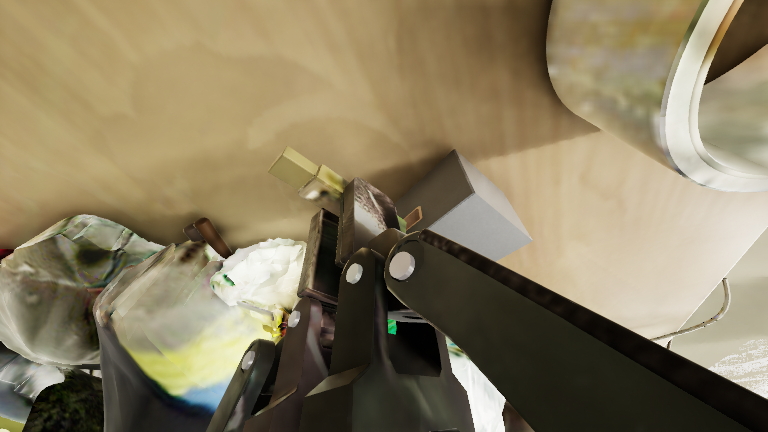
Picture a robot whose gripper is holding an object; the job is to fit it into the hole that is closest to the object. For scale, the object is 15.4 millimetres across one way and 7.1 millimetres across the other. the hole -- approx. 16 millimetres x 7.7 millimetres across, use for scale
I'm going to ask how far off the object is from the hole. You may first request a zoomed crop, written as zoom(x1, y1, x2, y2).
zoom(260, 130, 470, 340)
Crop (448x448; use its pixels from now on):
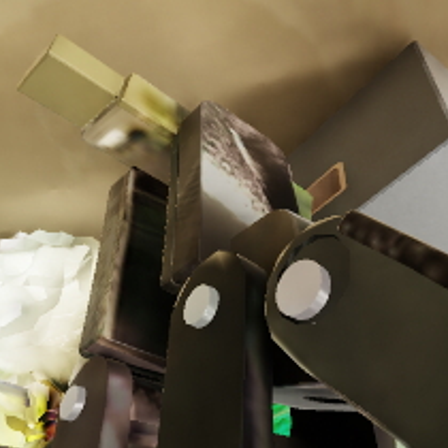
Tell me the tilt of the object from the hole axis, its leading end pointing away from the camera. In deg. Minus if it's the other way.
+7
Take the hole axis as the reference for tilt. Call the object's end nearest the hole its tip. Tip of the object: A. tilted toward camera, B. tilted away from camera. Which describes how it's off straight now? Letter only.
B
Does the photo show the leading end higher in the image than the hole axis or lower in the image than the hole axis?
Lower
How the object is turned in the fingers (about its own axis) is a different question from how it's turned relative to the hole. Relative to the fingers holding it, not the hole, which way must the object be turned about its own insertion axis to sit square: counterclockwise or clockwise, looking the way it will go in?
Counterclockwise
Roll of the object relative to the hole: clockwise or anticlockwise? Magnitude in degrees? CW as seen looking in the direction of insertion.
13° clockwise
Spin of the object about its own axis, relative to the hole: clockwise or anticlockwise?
Clockwise
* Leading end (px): (285, 219)
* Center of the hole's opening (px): (313, 198)
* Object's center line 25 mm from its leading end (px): (192, 161)
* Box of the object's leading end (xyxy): [258, 193, 313, 244]
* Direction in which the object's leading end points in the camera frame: [0.71, 0.47, 0.52]
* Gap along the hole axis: 3 mm
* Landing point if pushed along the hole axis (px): (296, 226)
